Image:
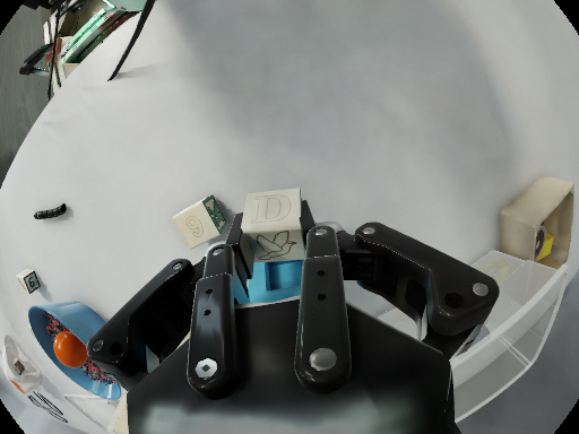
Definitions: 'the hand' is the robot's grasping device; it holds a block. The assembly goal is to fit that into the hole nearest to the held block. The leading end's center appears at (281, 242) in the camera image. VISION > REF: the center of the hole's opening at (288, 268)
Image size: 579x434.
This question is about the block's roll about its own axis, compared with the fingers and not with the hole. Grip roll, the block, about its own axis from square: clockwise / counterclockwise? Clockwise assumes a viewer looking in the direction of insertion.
Clockwise
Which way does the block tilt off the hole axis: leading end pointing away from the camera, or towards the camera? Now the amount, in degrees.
6° away
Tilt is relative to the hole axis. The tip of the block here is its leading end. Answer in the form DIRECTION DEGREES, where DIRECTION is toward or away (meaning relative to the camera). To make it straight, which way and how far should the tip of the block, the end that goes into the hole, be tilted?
toward 6
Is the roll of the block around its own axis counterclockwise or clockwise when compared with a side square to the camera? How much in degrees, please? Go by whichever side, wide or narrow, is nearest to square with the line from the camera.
14° clockwise
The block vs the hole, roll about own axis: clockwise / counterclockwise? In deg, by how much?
8° clockwise
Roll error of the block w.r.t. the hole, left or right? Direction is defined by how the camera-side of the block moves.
Left
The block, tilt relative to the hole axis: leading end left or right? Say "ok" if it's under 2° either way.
ok
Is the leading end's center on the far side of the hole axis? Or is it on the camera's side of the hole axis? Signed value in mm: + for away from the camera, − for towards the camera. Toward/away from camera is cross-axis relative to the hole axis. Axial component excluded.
3.3
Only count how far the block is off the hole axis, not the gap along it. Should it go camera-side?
Yes.
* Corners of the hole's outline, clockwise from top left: (263, 255), (307, 246), (315, 281), (266, 291)
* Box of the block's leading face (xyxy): [254, 221, 307, 263]
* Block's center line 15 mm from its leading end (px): (276, 226)
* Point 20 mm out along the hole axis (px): (282, 248)
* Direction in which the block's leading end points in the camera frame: [0.14, 0.68, 0.72]
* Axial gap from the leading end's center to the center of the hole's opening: 22.4 mm
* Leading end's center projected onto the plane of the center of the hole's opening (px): (287, 264)
